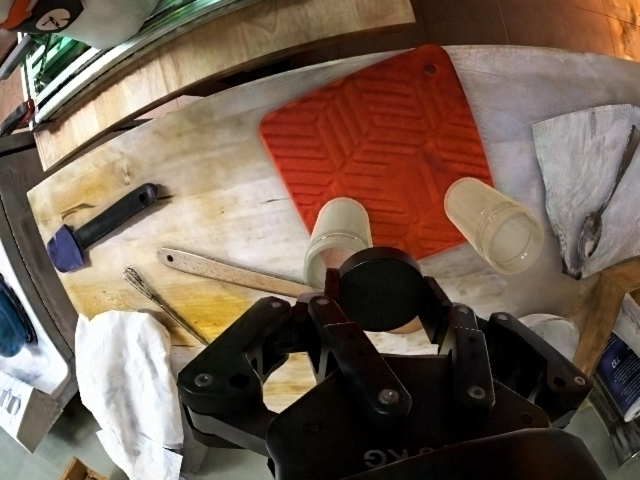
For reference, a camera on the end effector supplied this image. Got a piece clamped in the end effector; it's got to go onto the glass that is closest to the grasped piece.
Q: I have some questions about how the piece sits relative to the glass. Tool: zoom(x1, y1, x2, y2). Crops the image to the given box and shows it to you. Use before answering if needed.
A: zoom(220, 120, 460, 360)
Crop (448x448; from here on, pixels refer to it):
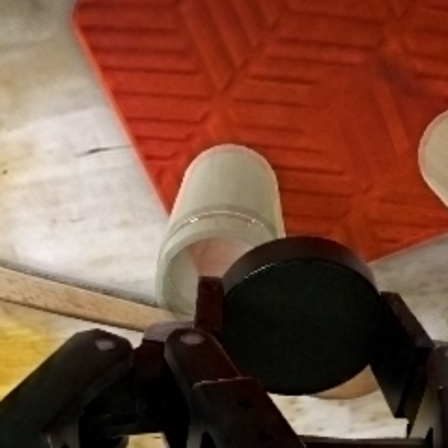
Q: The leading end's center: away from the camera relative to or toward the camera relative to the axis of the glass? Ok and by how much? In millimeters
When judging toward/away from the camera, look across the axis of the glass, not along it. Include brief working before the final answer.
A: Leading end at [297, 308], glass at [220, 290]
Gap along the axis ≈ 17.9 mm
Pushed straight on, it lands at [293, 280]
Its miss has a component of 8.9 px toward the camera
Scale that way ≈ 2.63 px/mm
Offset = 8.9 / 2.63 = 3.4 mm
Final answer: Toward, 3.4 mm
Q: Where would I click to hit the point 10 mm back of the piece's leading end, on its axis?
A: [299, 329]
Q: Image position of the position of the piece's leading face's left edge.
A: [213, 310]
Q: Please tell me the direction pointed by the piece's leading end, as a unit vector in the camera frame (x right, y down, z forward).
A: [0.09, -0.46, 0.88]
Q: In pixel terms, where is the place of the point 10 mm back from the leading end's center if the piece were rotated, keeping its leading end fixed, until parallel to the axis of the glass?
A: [299, 327]
